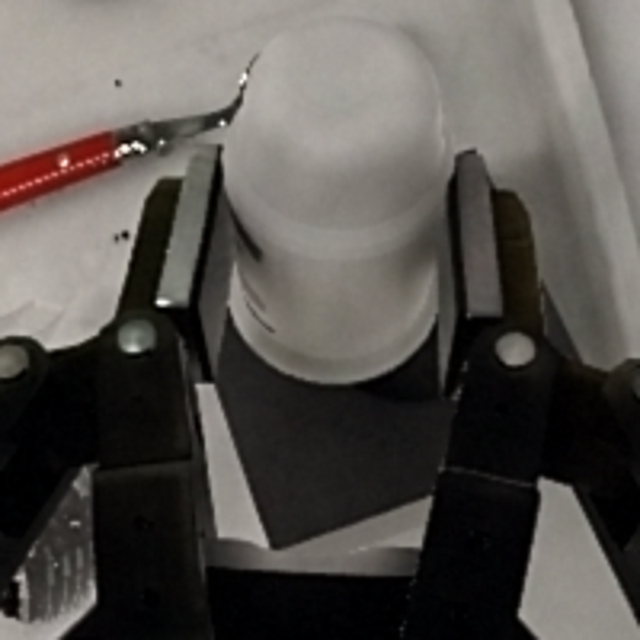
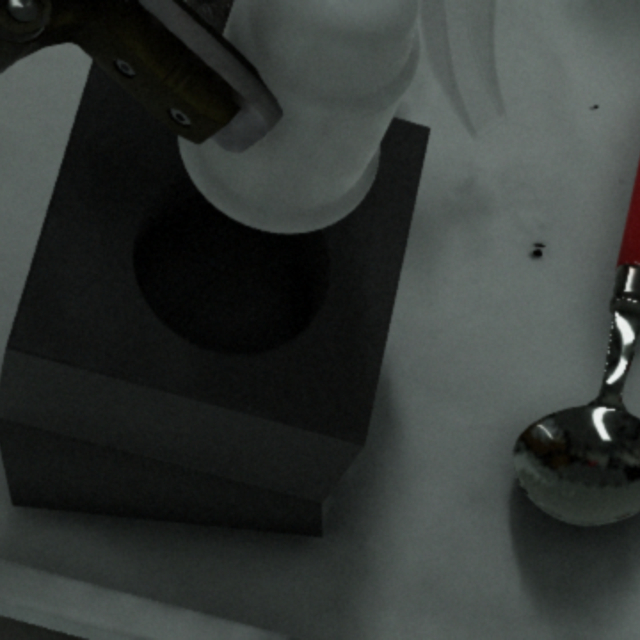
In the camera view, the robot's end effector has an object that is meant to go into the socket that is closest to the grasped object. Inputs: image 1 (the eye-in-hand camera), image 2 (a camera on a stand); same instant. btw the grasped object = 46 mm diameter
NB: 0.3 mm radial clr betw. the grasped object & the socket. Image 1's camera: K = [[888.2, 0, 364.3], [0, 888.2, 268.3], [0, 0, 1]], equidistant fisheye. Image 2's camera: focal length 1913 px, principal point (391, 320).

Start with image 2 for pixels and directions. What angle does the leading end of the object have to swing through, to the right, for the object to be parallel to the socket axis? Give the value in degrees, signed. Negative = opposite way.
0

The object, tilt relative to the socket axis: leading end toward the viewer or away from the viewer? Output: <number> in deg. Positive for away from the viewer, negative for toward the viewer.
+1

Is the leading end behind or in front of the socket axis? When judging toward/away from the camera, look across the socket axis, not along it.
Behind

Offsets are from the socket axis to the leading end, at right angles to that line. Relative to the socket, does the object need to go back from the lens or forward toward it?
Forward toward the lens, 19 mm.

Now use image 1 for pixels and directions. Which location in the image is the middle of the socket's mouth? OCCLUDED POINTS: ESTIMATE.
(408, 312)

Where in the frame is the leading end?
(334, 282)

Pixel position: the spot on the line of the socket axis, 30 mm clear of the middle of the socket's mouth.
(420, 256)

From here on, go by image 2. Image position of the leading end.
(279, 140)

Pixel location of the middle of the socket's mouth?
(232, 260)

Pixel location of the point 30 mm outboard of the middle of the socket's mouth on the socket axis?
(256, 205)

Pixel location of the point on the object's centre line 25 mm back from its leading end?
(302, 87)

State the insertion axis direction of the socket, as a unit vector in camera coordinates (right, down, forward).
[-0.25, 0.38, 0.89]

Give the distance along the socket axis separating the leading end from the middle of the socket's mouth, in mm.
27 mm

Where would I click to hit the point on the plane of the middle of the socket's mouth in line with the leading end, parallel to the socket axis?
(256, 192)

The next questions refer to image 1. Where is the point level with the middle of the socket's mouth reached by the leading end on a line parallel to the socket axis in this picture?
(333, 331)

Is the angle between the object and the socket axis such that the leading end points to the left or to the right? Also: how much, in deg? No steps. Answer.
0°
